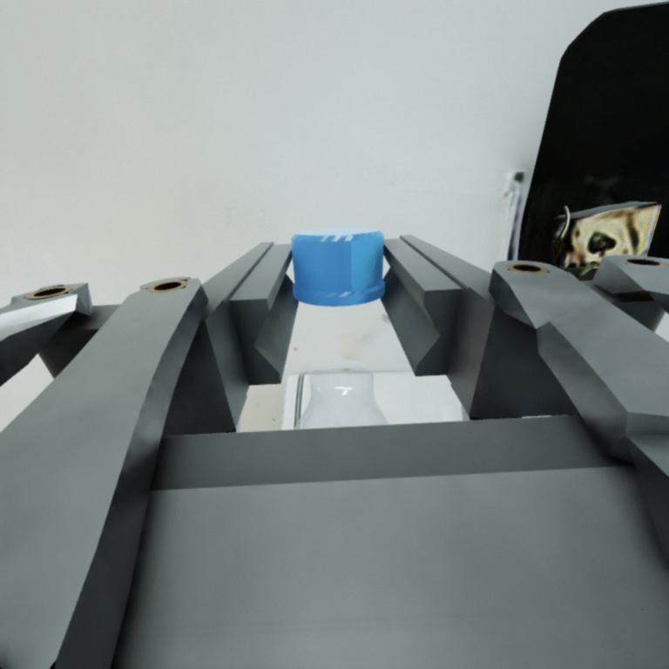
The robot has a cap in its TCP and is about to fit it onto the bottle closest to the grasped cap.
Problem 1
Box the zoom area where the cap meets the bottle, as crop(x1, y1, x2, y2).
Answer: crop(220, 220, 450, 450)
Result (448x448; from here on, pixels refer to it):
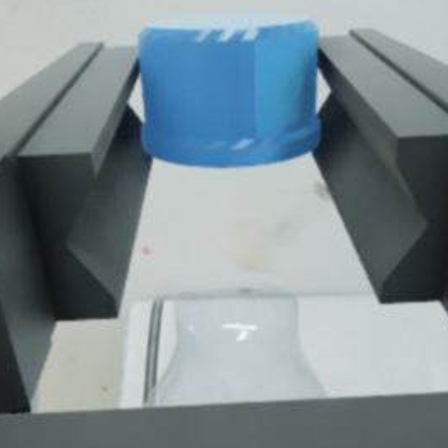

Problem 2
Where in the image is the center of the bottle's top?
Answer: (235, 301)

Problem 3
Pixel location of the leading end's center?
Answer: (230, 139)

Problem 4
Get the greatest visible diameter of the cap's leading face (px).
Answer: 178 px

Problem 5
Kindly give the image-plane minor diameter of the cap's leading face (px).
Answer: 50 px

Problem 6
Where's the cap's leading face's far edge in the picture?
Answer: (230, 117)

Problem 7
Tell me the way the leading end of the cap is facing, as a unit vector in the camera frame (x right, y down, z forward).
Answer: [0.04, 0.91, 0.41]

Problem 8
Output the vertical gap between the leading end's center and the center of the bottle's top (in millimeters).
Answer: 33.9 mm

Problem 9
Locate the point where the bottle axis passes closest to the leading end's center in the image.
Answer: (230, 143)

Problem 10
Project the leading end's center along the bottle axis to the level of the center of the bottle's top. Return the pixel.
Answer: (235, 295)

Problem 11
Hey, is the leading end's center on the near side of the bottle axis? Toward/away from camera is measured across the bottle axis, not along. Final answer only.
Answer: No

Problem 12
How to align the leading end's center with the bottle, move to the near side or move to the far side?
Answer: Near side
